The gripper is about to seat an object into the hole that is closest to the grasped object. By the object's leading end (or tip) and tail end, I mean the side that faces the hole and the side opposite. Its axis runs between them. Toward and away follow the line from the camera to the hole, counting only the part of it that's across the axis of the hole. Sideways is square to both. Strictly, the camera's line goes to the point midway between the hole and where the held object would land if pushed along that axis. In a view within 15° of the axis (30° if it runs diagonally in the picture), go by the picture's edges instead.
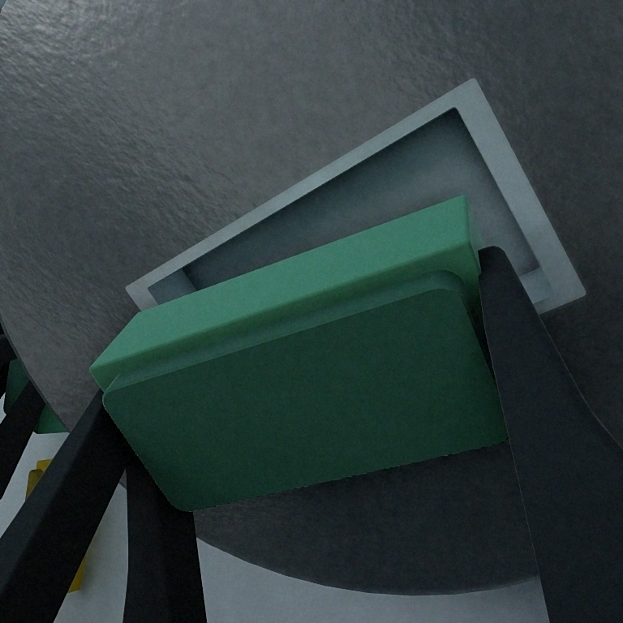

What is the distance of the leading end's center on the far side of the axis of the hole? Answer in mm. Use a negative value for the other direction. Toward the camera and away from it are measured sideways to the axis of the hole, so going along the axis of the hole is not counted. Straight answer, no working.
5.9
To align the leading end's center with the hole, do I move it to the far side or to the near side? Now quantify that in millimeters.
Near side, 5.9 mm
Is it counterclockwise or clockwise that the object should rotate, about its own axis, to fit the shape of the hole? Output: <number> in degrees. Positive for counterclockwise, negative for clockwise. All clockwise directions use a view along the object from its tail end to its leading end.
8.6
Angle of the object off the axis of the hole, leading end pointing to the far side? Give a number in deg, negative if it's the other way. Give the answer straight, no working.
-1.2
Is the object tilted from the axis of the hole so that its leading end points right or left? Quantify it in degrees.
Left, 4.0°
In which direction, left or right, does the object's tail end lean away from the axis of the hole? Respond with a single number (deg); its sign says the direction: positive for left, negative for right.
-4.0
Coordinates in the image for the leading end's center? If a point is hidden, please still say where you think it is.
(322, 335)
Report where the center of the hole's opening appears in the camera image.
(334, 290)
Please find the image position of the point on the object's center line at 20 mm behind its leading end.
(300, 400)
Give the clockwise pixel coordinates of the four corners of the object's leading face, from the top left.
(136, 313), (465, 193), (526, 359), (215, 440)
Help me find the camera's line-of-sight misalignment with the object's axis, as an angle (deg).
32.1°
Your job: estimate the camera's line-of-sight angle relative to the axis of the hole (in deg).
26.6°
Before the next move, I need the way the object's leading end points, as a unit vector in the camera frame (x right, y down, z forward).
[0.18, -0.47, 0.86]
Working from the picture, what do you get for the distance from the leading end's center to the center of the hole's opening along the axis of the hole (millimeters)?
6.3 mm
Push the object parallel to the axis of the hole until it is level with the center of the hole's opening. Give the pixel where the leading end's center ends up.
(329, 319)
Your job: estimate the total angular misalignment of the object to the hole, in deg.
4.2°
